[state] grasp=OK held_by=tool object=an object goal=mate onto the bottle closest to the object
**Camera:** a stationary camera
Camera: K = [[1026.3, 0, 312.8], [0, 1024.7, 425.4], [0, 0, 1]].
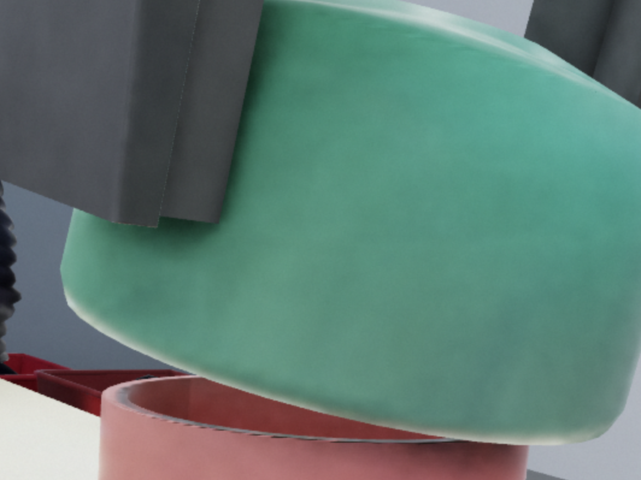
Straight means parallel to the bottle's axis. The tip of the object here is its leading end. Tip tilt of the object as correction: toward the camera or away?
As correction, the tip should be tilted 6° toward the camera.

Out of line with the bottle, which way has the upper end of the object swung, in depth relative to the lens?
Toward the lens

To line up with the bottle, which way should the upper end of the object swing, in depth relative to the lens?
Away from the lens

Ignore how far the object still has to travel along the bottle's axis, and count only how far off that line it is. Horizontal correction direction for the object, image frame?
left

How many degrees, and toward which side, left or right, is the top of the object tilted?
10 degrees, right
